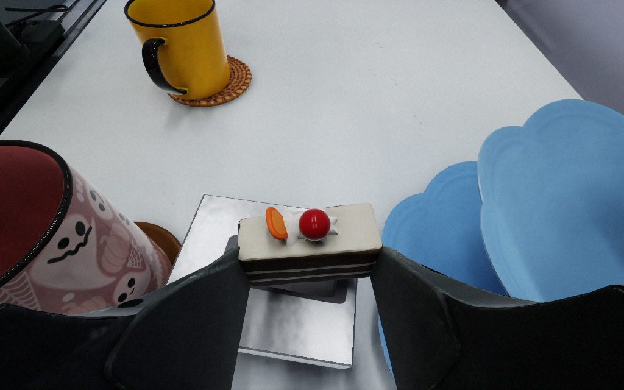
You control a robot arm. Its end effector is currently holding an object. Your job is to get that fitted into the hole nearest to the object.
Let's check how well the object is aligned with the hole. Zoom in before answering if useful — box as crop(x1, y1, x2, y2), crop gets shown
crop(140, 80, 440, 380)
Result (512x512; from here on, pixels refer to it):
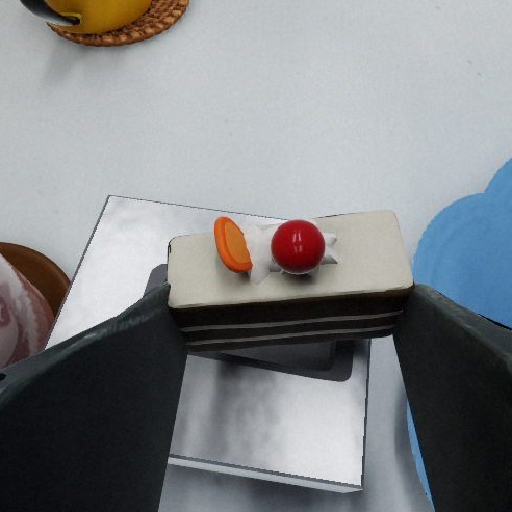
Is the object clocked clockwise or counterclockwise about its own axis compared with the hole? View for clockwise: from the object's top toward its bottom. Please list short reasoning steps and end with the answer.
Across its bottom, its midline runs from (188, 318) to (383, 299)
Matched to the hole, that would run from (191, 295) to (386, 322)
So it's rolled about 14° counterclockwise
Answer: counterclockwise
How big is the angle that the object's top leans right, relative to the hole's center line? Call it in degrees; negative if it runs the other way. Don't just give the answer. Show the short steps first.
Bottom at (287, 308)
50 mm back along its center line: (287, 227)
If it were straight, that would be at (291, 236)
The difference has a component of 2.7 px left
At about 4.13 px/mm, that's 2.7 / 4.13 = 0.7 mm
Its top leans asin(0.7 / 50) = 1° that way, so its bottom points right
Answer: -1
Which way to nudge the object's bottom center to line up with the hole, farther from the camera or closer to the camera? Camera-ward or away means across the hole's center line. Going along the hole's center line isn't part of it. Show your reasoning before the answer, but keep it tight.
Bottom at (287, 308), hole at (247, 317)
Gap along the axis ≈ 24.7 mm
Pushed straight in, it lands at (286, 331)
Its miss has a component of 17.1 px closer to the camera
Scale that way ≈ 2.62 px/mm
Offset = 17.1 / 2.62 = 6.5 mm
Answer: farther
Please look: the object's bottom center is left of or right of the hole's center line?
right
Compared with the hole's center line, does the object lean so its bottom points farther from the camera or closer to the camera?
closer
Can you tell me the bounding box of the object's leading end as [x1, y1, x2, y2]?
[187, 265, 386, 353]
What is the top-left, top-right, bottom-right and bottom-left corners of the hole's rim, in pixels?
(169, 266), (341, 291), (333, 372), (145, 343)
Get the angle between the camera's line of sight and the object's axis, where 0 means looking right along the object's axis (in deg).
22
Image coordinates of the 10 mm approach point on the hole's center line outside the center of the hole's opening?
(245, 308)
